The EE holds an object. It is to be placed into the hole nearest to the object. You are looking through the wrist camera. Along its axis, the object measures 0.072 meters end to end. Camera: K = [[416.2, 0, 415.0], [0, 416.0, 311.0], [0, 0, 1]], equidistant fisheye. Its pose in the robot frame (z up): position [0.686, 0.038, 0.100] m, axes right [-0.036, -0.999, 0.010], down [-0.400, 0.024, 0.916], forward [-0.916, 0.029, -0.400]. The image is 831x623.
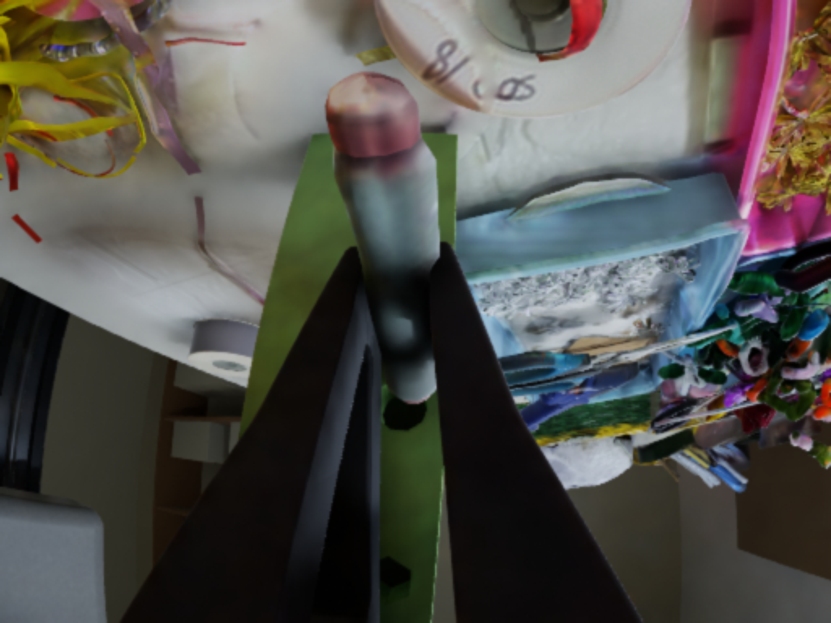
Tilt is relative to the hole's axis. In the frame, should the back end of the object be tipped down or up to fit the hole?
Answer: down

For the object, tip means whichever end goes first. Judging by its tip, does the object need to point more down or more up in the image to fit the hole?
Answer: up

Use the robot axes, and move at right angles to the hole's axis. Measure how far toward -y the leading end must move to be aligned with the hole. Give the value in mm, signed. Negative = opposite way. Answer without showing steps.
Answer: -3.2

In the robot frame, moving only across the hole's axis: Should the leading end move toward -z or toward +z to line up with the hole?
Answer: +z

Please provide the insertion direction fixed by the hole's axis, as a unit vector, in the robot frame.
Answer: [-1.00, 0.00, 0.00]

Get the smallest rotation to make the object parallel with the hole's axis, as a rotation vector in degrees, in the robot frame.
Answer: [0, -14, -2]

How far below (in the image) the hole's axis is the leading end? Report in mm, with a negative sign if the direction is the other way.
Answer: -2.6

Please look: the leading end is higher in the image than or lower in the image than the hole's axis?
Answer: Higher

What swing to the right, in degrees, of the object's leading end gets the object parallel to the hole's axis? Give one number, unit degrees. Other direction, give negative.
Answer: -1.8

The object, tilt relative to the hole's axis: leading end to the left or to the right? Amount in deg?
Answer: 1.8° right
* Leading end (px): (415, 392)
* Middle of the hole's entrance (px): (401, 404)
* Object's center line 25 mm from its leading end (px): (405, 331)
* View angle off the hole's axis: 11.5°
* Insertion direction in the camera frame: [0.04, 0.40, 0.92]
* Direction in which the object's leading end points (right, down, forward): [0.07, 0.61, 0.79]
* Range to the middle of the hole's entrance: 9.8 cm
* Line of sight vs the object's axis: 26.5°

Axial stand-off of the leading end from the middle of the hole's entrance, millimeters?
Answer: Unclear when looking along the axis: roughly 0 to 6 mm. A side view would help.
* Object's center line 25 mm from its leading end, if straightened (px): (409, 362)
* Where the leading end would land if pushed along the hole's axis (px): (415, 393)
